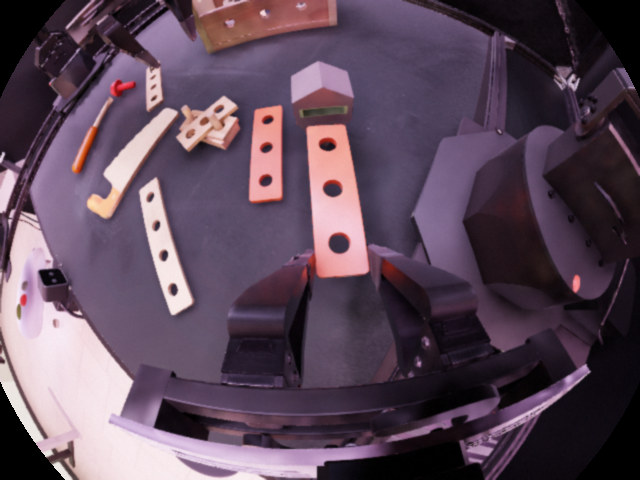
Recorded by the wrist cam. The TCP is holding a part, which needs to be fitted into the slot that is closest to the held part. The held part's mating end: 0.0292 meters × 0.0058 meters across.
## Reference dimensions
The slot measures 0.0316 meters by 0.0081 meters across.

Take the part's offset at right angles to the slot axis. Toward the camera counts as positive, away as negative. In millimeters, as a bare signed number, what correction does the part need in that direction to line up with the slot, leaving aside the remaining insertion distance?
4.1

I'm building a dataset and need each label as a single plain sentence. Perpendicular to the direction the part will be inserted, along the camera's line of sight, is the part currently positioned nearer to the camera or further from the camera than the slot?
It is positioned further from the camera.

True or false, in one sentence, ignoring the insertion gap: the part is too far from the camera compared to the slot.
True, it is too far from the camera.

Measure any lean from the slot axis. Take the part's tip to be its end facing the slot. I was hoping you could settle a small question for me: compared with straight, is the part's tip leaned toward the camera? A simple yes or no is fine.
No
